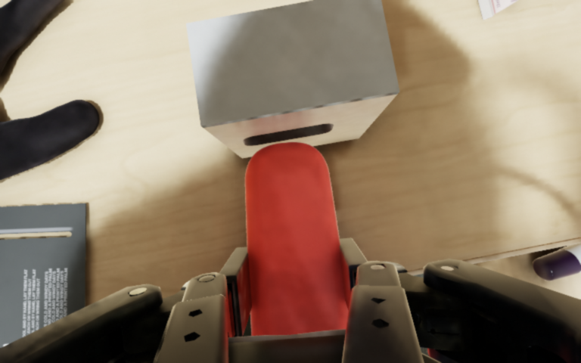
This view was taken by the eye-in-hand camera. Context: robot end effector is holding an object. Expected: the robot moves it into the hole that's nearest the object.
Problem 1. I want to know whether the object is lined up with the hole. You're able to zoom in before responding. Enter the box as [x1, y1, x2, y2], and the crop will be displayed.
[170, 20, 490, 340]
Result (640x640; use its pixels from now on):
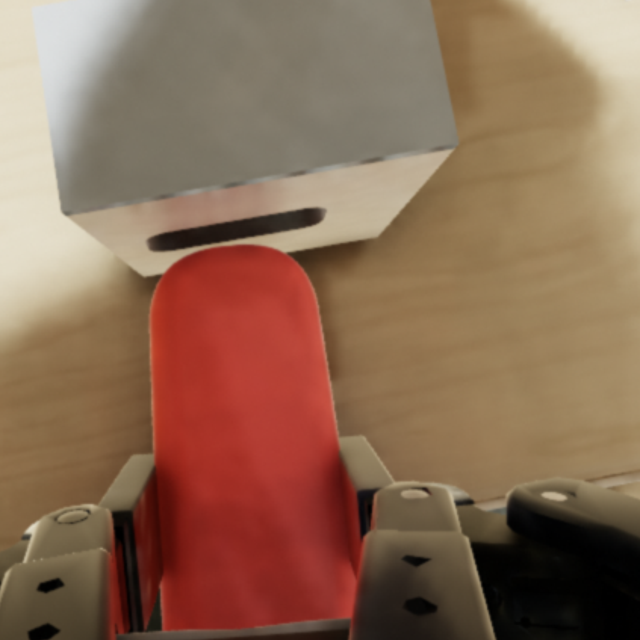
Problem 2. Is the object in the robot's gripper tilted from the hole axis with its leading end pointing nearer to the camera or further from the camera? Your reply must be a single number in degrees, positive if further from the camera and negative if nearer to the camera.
0
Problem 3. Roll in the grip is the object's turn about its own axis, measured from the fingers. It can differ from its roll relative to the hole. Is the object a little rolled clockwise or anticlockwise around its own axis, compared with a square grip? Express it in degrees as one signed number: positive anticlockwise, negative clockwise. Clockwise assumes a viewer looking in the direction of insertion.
1
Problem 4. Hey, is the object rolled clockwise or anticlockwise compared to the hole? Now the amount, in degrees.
1° anticlockwise
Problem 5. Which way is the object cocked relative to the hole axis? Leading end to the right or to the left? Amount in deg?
4° right
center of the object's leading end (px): (227, 250)
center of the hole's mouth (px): (235, 230)
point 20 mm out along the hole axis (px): (250, 320)
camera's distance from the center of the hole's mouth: 13.4 cm
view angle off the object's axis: 78°
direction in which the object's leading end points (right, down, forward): [-0.10, -0.99, 0.08]
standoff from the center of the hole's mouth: 3.5 mm
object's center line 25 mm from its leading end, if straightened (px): (246, 361)
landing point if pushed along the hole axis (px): (225, 235)
